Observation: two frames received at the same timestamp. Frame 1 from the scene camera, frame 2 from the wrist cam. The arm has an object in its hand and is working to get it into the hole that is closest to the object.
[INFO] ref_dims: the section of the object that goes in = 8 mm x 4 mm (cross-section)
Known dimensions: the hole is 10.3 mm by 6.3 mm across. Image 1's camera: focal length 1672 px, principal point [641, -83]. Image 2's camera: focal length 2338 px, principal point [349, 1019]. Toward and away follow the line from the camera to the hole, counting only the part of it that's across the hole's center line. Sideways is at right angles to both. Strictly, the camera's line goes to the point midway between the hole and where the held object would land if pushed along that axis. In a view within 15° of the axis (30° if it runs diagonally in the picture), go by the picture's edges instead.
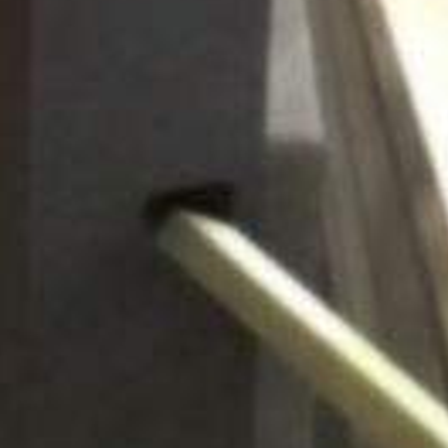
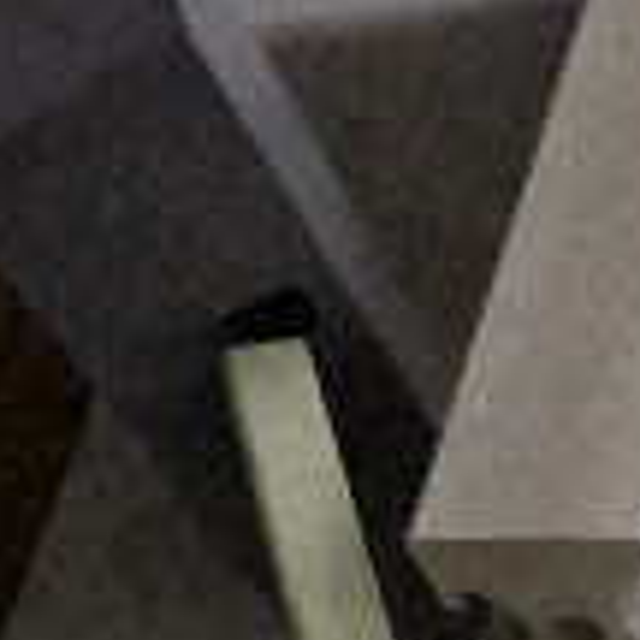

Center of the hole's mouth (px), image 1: [188, 216]
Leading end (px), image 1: [192, 232]
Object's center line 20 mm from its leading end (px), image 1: [299, 327]
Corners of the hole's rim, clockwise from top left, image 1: [141, 196], [235, 177], [233, 235], [140, 257]
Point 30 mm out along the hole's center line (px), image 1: [360, 327]
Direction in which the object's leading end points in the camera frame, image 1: [-0.67, -0.30, 0.68]
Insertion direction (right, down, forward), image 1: [-0.69, -0.20, 0.70]
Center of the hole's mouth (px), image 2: [263, 328]
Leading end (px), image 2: [262, 354]
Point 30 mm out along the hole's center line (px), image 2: [322, 559]
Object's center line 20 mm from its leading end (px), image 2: [309, 519]
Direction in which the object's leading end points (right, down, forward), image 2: [-0.23, -0.87, 0.44]
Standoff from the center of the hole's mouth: 2.3 mm
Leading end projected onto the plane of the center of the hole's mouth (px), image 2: [258, 337]
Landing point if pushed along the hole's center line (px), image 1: [180, 225]
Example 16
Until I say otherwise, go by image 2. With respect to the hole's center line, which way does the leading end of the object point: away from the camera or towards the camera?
Towards
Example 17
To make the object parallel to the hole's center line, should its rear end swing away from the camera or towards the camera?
Towards
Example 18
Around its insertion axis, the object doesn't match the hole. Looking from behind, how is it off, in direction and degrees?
Clockwise by 27°
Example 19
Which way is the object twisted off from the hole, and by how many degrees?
Clockwise, 27°
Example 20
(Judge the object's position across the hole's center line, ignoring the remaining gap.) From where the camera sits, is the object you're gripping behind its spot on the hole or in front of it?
Behind
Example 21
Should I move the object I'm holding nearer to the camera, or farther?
I should move it nearer.
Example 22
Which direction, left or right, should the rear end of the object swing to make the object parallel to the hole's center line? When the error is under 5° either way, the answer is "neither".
neither
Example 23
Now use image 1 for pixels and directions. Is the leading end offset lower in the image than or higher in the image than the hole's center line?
Lower
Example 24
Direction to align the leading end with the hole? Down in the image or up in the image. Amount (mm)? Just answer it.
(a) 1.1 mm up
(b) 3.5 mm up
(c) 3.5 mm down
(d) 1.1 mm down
a
